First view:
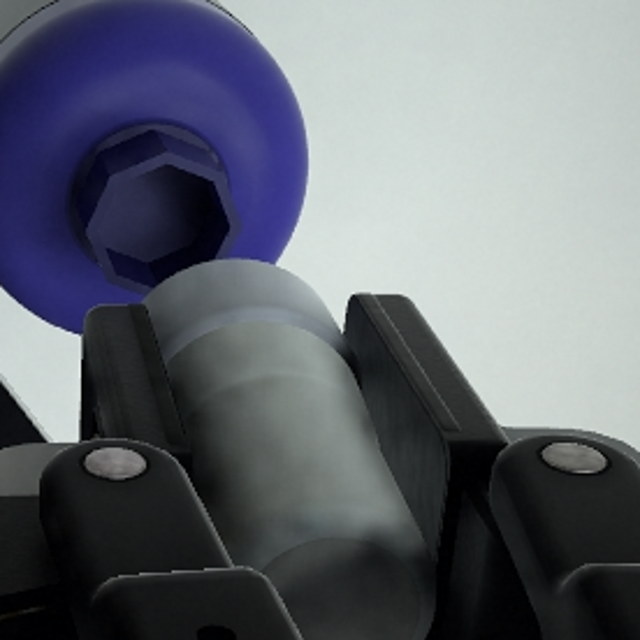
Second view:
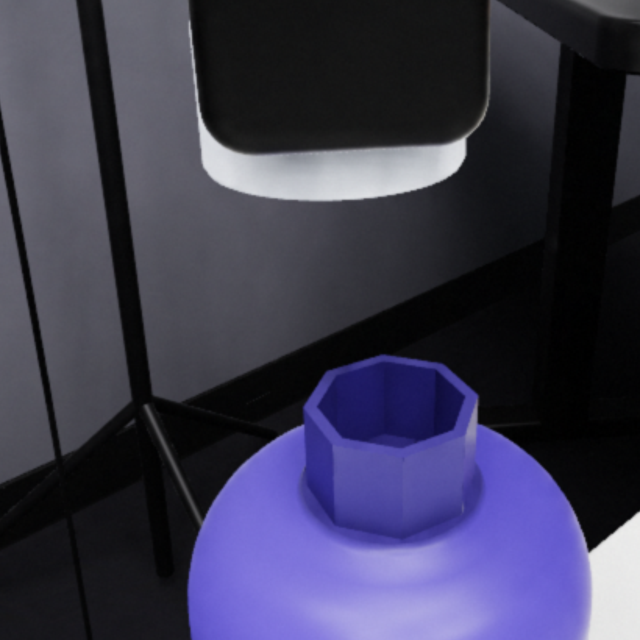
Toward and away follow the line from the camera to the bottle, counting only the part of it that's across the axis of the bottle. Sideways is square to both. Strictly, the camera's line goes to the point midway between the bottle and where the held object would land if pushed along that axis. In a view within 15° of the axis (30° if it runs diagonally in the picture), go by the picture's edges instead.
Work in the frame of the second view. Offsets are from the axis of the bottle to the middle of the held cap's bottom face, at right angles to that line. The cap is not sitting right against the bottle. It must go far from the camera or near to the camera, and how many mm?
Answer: Far from the camera, by 2.3 mm.

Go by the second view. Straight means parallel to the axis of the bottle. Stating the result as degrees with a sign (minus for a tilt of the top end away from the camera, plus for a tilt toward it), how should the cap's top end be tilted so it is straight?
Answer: +3°

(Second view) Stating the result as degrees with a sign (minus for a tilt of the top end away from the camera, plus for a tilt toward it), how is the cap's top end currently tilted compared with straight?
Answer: -3°

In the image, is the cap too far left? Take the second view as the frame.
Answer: Yes

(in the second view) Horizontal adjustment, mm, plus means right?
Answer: 5.7 mm

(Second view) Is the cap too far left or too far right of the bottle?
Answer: left
